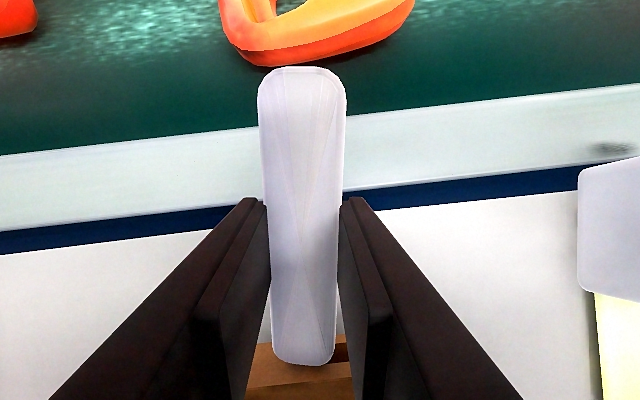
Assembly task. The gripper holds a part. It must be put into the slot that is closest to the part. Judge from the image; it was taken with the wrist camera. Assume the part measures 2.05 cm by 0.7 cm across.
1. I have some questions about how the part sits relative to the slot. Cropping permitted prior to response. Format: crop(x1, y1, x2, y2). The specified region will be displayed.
crop(110, 70, 440, 400)
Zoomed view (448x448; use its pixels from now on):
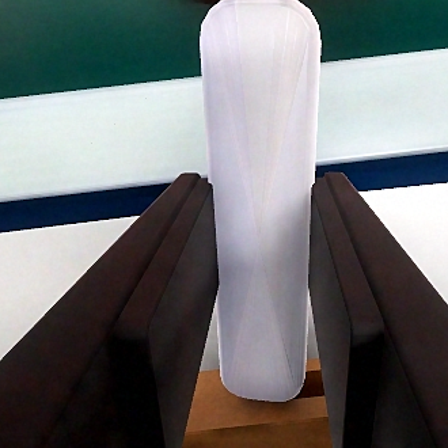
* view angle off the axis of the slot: 51 deg
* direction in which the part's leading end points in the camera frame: [-0.01, 0.94, 0.34]
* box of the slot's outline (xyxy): [278, 365, 367, 399]
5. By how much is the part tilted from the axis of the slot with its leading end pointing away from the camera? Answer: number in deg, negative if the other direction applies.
12
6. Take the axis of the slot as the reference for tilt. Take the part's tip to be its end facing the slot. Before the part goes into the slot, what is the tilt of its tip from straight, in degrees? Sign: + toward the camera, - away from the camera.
-12°
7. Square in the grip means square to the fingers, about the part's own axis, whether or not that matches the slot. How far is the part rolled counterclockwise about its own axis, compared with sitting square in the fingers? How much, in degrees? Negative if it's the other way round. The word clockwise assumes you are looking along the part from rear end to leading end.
-8
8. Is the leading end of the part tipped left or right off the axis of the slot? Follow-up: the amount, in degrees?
left, 7 deg
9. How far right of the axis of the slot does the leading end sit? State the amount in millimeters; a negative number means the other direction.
-15.0
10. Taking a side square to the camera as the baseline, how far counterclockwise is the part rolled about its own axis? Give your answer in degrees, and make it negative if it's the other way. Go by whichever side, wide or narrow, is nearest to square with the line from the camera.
-10
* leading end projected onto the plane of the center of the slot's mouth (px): [263, 395]
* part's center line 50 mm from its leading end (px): [261, 206]
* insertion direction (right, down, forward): [0.11, 0.98, 0.15]
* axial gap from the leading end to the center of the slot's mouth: 1.1 mm
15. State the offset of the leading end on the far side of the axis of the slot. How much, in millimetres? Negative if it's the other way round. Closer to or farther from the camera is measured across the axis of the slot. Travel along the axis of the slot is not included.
-1.5
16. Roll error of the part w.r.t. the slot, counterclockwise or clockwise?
clockwise
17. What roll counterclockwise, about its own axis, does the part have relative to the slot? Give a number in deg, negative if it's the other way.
-7
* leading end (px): [263, 391]
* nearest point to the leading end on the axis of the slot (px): [321, 378]
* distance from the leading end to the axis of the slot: 15.1 mm
